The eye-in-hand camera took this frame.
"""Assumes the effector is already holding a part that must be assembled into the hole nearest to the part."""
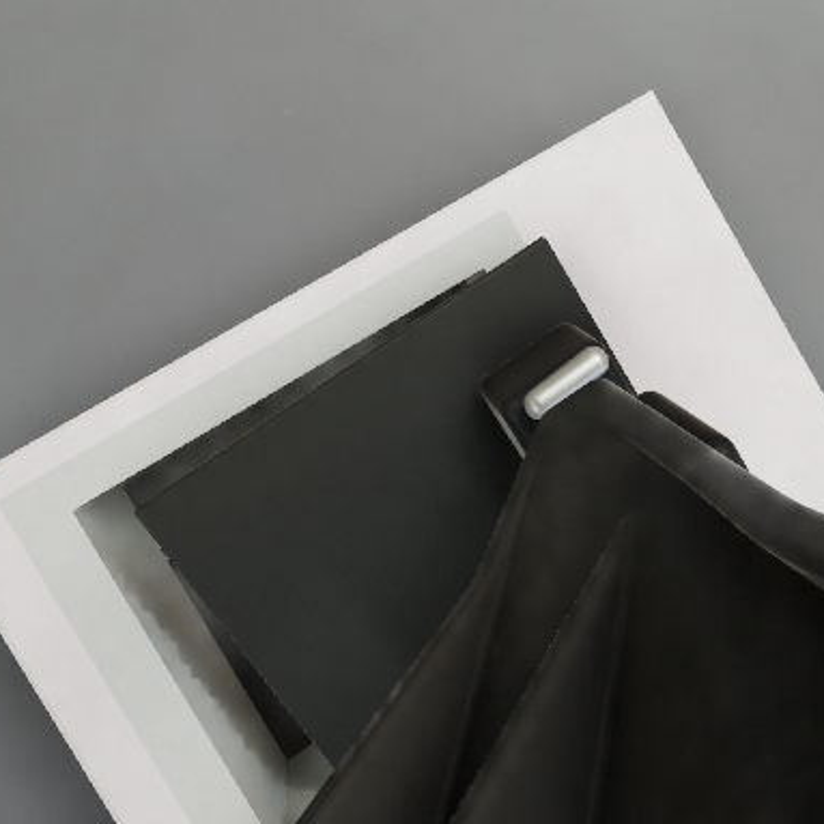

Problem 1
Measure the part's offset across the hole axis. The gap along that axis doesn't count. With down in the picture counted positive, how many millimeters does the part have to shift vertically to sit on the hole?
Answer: 6.3 mm
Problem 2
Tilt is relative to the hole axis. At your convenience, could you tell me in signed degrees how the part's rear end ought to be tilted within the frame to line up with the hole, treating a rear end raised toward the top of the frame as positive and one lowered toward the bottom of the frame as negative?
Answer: +10°
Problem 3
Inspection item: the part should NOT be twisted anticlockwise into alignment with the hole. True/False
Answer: True
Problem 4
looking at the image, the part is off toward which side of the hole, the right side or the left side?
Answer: the right side
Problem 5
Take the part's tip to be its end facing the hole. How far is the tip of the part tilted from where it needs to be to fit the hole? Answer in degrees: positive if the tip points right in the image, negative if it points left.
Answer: -7°
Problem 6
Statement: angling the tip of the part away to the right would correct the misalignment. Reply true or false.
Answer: true
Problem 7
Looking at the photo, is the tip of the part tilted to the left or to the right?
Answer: To the left.
